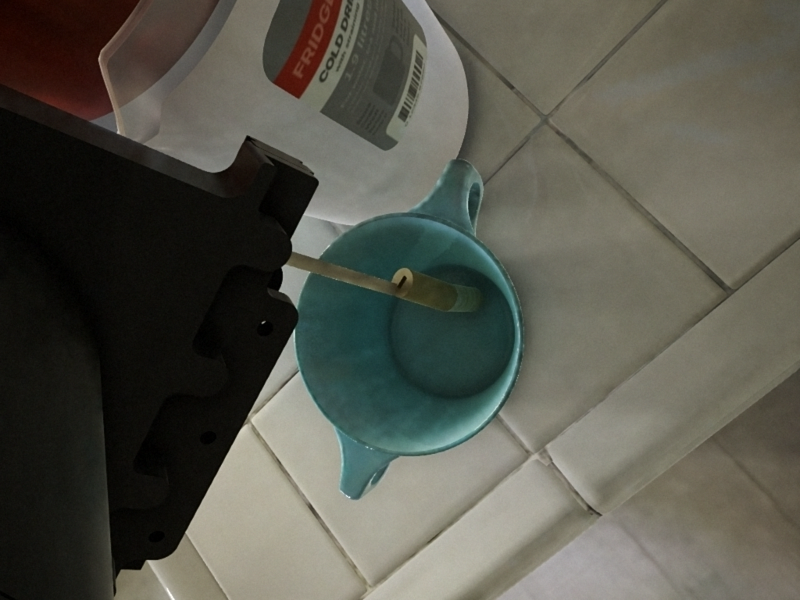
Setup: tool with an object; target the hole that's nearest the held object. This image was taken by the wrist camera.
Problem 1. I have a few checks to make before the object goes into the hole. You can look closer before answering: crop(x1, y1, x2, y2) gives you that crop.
crop(340, 250, 440, 350)
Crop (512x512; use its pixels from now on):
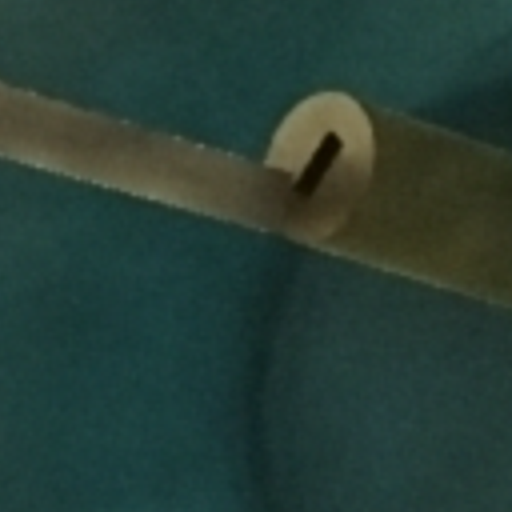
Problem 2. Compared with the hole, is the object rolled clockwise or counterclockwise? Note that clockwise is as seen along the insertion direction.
counterclockwise
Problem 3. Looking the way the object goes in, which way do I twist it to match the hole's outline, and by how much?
Clockwise, 22°
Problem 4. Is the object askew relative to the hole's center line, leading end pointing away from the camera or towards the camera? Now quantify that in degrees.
away, 2°
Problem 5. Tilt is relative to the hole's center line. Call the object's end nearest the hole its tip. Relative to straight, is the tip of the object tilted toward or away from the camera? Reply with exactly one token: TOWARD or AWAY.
AWAY
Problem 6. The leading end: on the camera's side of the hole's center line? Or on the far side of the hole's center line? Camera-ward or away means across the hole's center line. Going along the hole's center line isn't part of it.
far side
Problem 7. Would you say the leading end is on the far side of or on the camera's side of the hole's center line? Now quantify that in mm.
far side, 2.7 mm
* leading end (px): (279,202)
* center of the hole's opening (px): (317,166)
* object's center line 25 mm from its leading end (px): (40,131)
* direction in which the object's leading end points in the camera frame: [0.67, 0.19, 0.72]
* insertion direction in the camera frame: [0.69, 0.21, 0.69]
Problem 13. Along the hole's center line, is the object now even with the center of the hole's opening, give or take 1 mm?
yes
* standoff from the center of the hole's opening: 0.1 mm
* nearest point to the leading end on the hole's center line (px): (317,166)
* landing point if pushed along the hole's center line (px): (280,202)
